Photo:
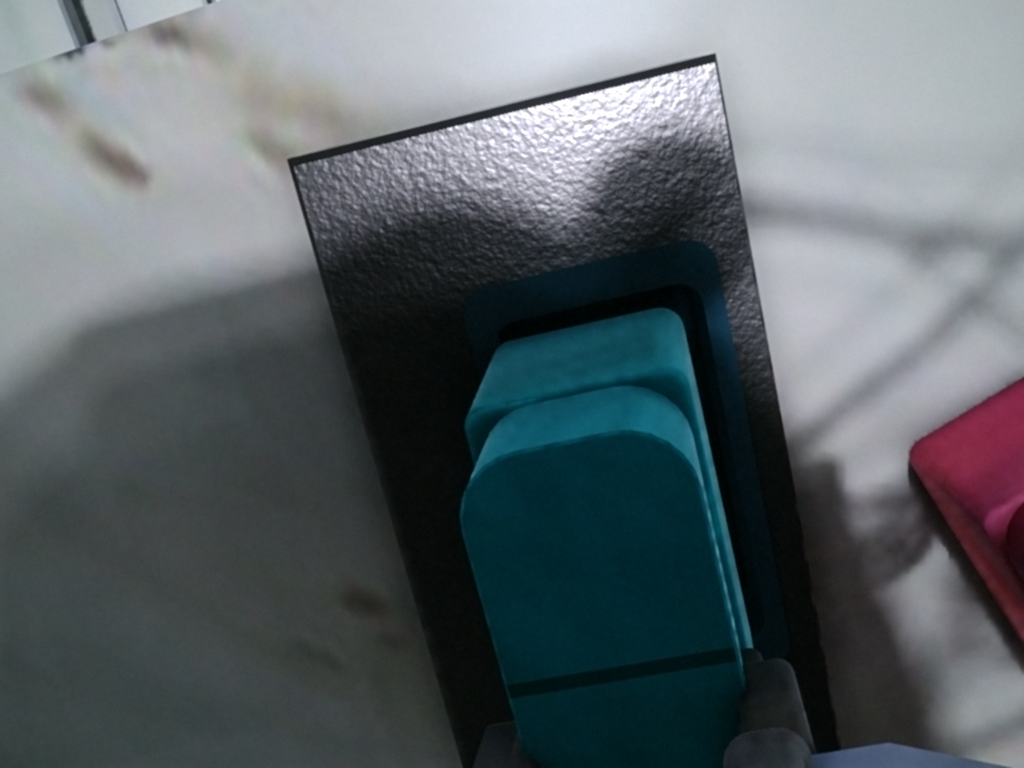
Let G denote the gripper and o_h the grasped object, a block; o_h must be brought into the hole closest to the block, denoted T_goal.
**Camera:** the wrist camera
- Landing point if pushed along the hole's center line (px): (622, 491)
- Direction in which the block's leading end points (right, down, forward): [0.11, -0.27, 0.96]
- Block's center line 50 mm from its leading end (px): (620, 646)
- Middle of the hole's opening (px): (633, 487)
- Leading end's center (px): (624, 501)
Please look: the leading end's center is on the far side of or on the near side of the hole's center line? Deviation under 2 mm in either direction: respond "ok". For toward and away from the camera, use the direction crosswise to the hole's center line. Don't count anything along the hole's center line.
ok
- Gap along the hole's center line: 5 mm
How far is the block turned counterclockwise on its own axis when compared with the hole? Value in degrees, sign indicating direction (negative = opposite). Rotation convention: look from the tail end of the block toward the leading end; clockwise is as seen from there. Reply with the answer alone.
1
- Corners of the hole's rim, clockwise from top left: (488, 327), (698, 278), (768, 635), (575, 675)
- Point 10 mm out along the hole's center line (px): (639, 509)
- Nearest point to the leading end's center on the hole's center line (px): (636, 497)
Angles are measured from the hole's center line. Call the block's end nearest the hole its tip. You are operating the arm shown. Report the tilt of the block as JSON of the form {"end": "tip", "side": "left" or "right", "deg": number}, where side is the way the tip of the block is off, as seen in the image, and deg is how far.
{"end": "tip", "side": "right", "deg": 5}
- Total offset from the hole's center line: 2 mm
